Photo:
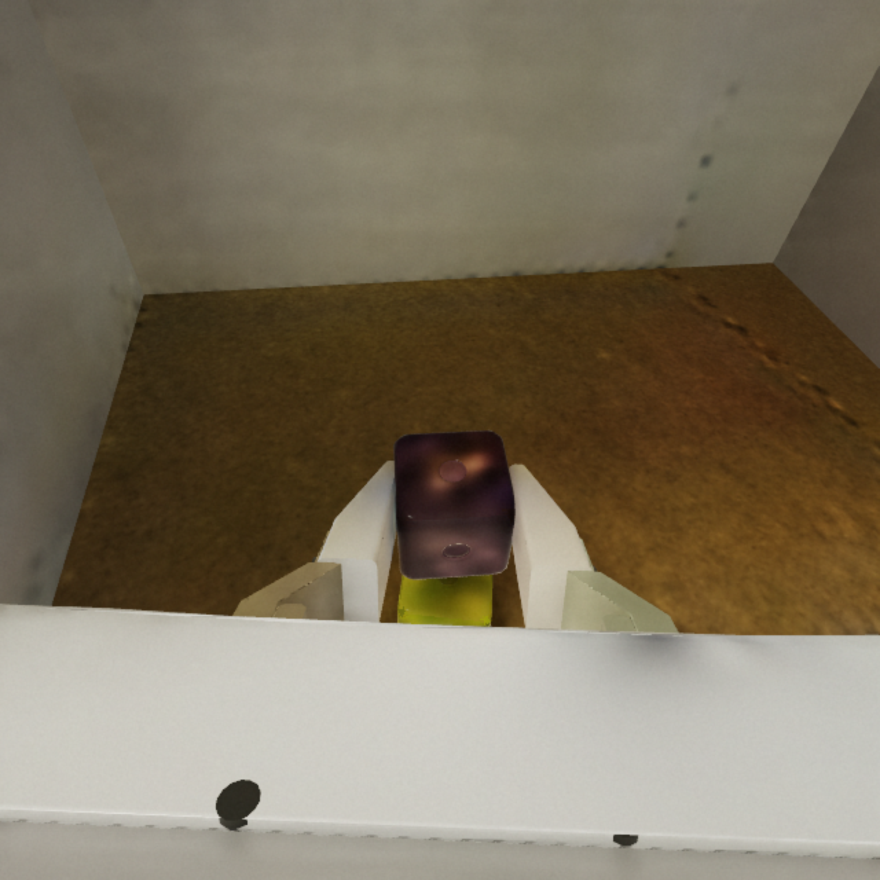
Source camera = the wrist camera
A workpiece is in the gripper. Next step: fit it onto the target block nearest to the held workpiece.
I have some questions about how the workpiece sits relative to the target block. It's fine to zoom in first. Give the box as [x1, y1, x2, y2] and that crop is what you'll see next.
[300, 450, 550, 700]
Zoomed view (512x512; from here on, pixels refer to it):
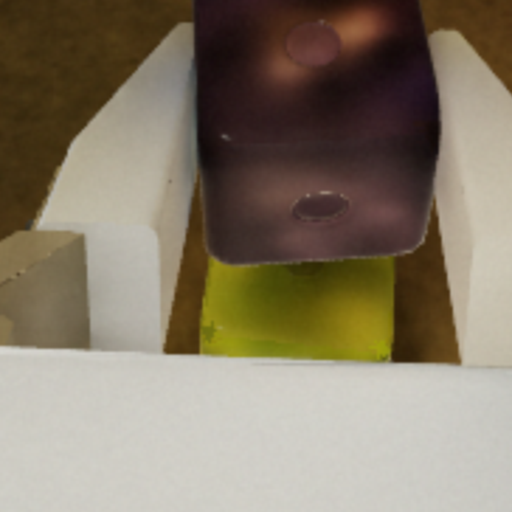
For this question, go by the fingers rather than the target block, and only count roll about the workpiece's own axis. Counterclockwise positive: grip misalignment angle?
+7°
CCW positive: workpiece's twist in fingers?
+7°
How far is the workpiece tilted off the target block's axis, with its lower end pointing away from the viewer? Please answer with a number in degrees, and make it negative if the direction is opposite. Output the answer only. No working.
0
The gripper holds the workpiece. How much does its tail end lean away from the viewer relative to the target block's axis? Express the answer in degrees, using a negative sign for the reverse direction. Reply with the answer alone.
0
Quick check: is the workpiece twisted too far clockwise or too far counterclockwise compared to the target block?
counterclockwise
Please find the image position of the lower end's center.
(306, 174)
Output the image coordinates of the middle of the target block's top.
(301, 255)
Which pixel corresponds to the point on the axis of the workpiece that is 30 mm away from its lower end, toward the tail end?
(312, 66)
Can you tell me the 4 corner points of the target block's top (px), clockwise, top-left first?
(224, 171), (392, 187), (387, 348), (201, 330)
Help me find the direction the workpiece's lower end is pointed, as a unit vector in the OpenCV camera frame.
[-0.01, 0.67, 0.74]
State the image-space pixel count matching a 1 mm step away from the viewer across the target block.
4.8
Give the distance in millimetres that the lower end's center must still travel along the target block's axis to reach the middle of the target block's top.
28.0 mm
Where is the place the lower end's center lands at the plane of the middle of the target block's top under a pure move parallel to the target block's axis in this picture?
(299, 254)
